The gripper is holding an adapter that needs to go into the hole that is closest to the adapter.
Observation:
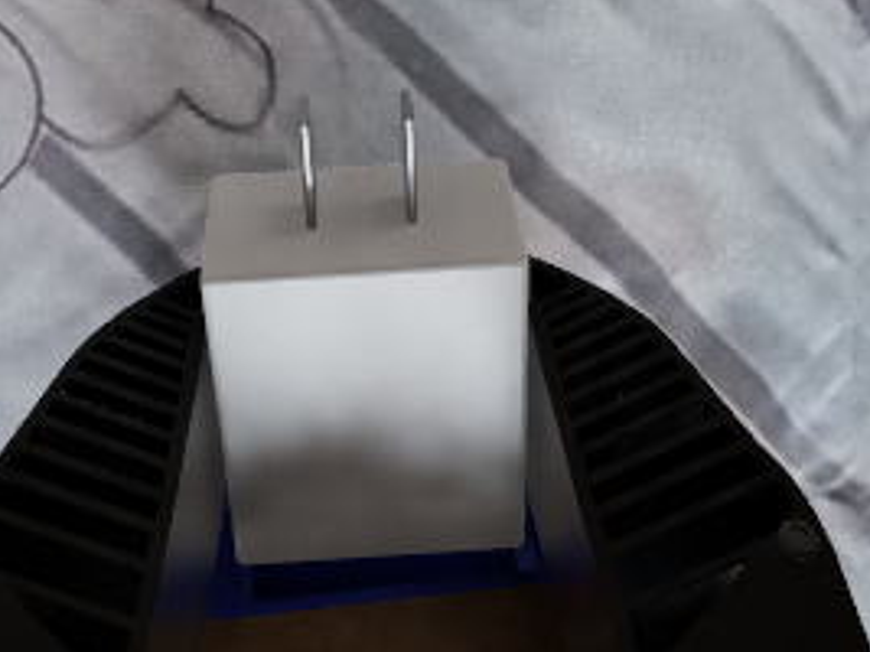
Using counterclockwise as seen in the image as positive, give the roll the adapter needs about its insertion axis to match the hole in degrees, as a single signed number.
3
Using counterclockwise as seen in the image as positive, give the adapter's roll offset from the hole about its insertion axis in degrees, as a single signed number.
-3
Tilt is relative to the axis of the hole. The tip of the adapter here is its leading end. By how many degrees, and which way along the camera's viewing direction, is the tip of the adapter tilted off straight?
9° away from the camera
